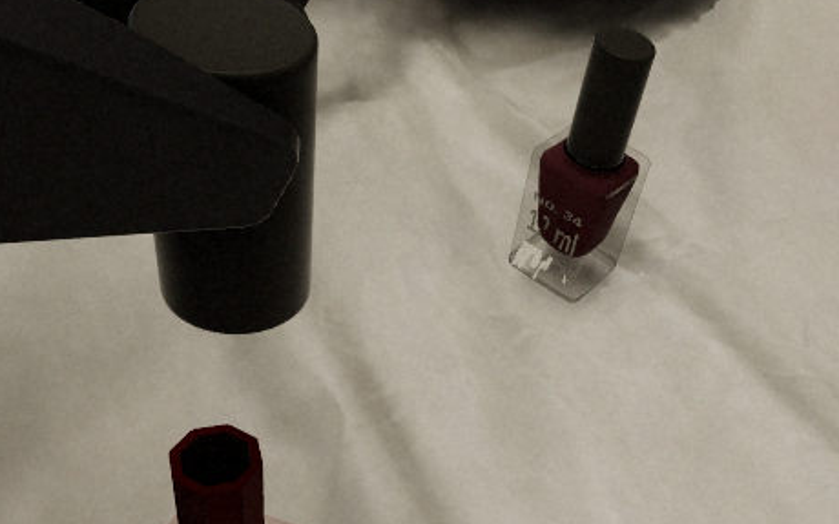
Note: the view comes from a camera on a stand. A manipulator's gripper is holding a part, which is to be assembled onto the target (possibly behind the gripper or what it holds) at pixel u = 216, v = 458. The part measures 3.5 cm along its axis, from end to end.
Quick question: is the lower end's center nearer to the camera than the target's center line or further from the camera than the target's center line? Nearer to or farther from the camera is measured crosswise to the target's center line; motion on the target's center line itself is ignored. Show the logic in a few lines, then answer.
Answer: Lower end at (237,285), target at (216,458)
Gap along the axis ≈ 33.1 mm
Pushed straight on, it lands at (244,449)
Its miss has a component of 6.1 px further from the camera
Scale that way ≈ 5.56 px/mm
Offset = 6.1 / 5.56 = 1.1 mm
Answer: further
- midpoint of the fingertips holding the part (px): (288,117)
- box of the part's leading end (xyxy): [160, 239, 310, 336]
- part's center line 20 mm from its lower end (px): (231,150)
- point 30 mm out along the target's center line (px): (204,310)
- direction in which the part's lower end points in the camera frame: [-0.26, 0.67, 0.70]
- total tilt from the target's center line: 0°
